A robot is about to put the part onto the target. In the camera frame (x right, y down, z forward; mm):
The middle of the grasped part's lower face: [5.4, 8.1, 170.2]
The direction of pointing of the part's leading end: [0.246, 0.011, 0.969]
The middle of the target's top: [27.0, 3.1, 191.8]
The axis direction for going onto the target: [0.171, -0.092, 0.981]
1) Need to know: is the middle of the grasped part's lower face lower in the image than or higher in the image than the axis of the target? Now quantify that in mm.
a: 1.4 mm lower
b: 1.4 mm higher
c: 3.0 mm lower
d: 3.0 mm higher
c
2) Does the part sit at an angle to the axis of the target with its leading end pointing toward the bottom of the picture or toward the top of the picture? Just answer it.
Down
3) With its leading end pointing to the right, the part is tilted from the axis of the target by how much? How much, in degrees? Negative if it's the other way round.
4
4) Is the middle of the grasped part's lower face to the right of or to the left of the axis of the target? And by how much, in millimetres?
17.5 mm left
